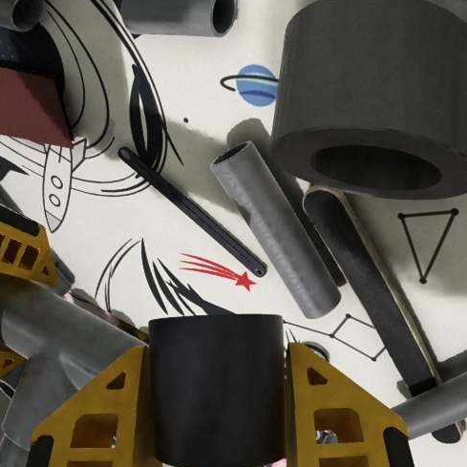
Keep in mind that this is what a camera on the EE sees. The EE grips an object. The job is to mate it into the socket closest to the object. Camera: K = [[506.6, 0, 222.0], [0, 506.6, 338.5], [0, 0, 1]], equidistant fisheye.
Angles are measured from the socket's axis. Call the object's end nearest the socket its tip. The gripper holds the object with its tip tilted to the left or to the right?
The tip is tilted to the left.

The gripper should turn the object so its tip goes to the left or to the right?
So the tip goes to the right.

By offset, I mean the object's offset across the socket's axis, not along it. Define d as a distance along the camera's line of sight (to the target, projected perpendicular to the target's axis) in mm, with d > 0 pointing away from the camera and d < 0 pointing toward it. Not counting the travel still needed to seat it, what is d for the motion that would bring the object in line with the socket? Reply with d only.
10.9

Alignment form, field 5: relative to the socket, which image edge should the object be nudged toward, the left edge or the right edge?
Right edge

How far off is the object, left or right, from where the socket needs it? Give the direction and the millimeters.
37.0 mm left

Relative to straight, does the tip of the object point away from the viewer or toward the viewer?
away
